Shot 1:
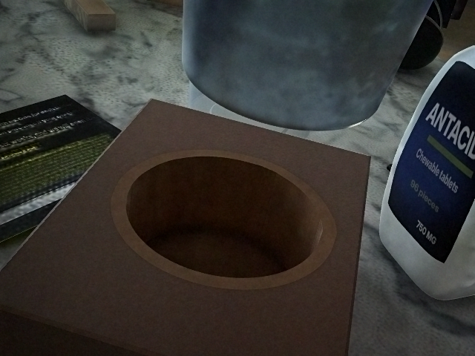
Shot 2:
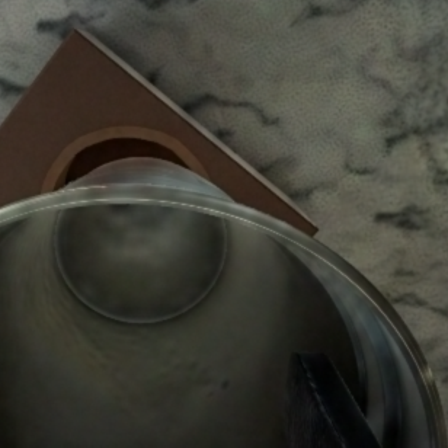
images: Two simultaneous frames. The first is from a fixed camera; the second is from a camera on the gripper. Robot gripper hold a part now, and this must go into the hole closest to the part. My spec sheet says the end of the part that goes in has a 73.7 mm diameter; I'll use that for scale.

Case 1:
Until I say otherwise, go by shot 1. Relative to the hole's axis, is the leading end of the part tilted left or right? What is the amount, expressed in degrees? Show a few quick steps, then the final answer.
Leading end at (281, 83)
20 mm back along its center line: (296, 24)
If it were straight, that would be at (295, 23)
The difference has a component of 1.1 px right
At about 3.28 px/mm, that's 1.1 / 3.28 = 0.3 mm
Its tail end leans asin(0.3 / 20) = 1° that way, so its leading end points left
So: Left, 1°
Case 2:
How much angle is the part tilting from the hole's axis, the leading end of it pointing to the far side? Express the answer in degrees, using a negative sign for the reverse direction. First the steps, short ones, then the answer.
If it were straight, the part would be seen about 67° from end-on
It's seen about 65° from end-on
Its tail end leans 67 - 65 = 2° to the near side, so its leading end points to the far side
So: 2
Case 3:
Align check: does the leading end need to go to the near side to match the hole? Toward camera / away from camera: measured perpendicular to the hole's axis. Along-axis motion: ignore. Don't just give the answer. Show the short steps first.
Shot 1: leading end at (281, 83), hole at (225, 209)
Shot 2: leading end at (142, 239), hole at (127, 214)
Let g be the gap along the axis, d the offset away from shot 1's camera, and s the offset to the right in shot 1
s ≈ 10.0 mm
In shot 1 it looks 43.3 mm out along the axis: 0.81 g + 0.58 d - 0.02 s = 43.3
In shot 2 it looks 7.4 mm across the axis (right is positive): -0.94 d + 0.35 s = 7.4
Solving: g = 56.7 mm, d = -4.1 mm
So: No
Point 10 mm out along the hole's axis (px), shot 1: (230, 187)
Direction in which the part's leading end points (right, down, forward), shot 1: [-0.18, 0.81, 0.56]
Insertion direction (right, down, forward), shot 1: [-0.16, 0.82, 0.54]
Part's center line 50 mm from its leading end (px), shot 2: (141, 296)
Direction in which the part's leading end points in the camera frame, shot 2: [0.00, -0.22, 0.97]
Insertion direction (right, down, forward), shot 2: [0.03, -0.23, 0.97]
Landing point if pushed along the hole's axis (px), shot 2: (146, 201)
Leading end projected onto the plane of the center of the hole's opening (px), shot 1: (250, 221)
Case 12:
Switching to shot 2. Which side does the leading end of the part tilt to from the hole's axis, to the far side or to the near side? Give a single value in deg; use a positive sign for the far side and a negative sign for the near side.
0
